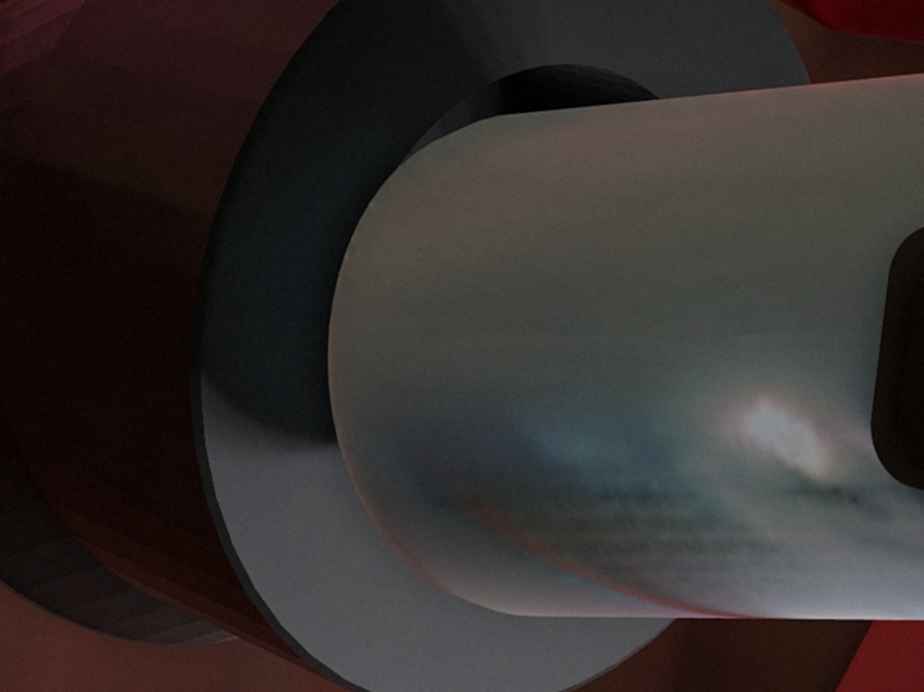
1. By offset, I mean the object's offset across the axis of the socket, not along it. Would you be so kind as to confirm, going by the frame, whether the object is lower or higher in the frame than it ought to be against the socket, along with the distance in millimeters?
Lower, 7 mm
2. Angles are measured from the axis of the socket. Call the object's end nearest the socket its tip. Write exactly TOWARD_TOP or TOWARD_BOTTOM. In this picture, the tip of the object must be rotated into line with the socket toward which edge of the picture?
TOWARD_TOP
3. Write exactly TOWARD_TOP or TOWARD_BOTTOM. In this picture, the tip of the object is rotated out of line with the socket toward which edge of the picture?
TOWARD_BOTTOM
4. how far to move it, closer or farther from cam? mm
farther, 16 mm
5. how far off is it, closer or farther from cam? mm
closer, 16 mm
